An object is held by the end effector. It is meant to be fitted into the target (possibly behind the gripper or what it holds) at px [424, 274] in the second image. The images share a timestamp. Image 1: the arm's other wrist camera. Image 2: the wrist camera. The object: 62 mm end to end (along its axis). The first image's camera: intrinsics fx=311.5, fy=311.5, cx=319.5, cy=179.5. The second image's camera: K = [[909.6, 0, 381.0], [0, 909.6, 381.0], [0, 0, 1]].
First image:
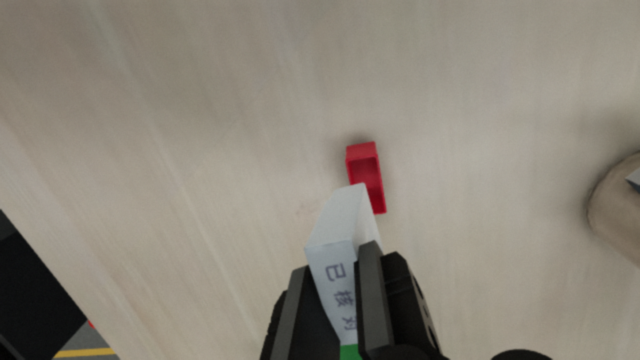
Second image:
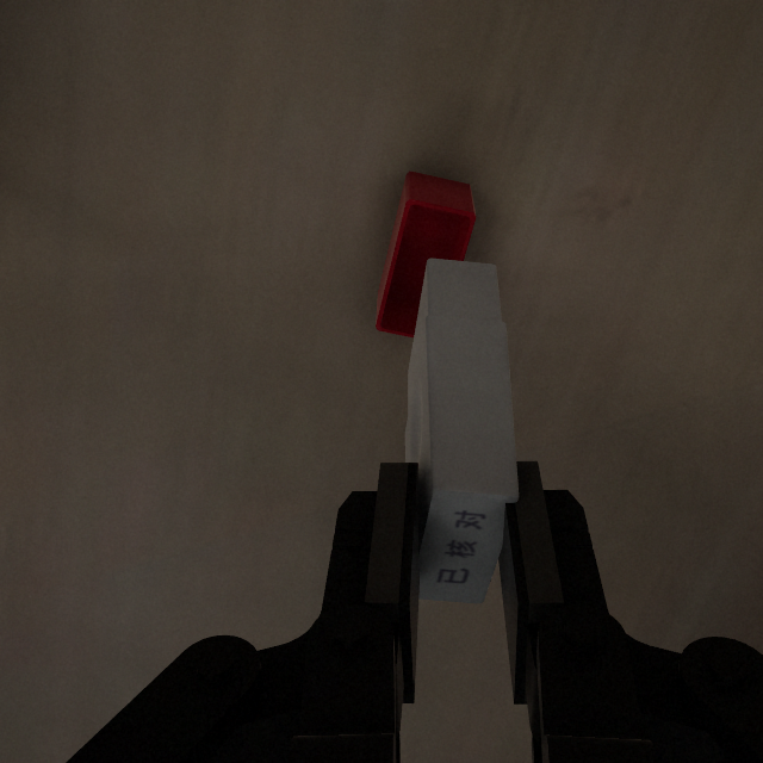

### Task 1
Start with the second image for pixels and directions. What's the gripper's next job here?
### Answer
Swing the object's rear end 13 degrees nearer to the camera, pivoting on its leading end. Turn it 6 degrees clockwise, as seen from its rear end. Shift the object 5.5 mm to the left and 0.6 mm further from the camera. Then slide it straight in.

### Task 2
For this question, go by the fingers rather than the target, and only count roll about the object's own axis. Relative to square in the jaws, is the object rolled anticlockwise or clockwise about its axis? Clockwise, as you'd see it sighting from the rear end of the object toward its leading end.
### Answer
Clockwise

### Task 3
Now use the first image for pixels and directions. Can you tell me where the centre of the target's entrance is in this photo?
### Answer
[366, 187]

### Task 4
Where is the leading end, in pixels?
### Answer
[358, 219]

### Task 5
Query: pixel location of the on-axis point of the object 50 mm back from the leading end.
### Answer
[347, 273]

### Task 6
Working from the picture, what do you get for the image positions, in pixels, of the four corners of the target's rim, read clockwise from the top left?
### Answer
[346, 160], [376, 155], [385, 212], [358, 215]

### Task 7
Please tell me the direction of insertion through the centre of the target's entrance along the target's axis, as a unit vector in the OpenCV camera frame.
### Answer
[0.10, -0.44, 0.89]

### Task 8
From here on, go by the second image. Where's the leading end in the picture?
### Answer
[449, 321]

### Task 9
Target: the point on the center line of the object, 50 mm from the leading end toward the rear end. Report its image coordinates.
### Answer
[457, 497]

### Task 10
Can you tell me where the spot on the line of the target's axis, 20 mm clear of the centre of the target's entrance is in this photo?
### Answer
[425, 310]

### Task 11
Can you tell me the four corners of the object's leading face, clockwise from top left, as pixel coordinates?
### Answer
[427, 257], [497, 264], [469, 378], [407, 373]

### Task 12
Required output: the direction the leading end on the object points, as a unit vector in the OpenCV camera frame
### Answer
[0.03, -0.70, 0.71]

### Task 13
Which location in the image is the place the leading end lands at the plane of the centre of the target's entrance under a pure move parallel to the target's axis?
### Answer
[445, 270]

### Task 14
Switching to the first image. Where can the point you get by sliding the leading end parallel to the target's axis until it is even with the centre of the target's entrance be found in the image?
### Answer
[358, 192]
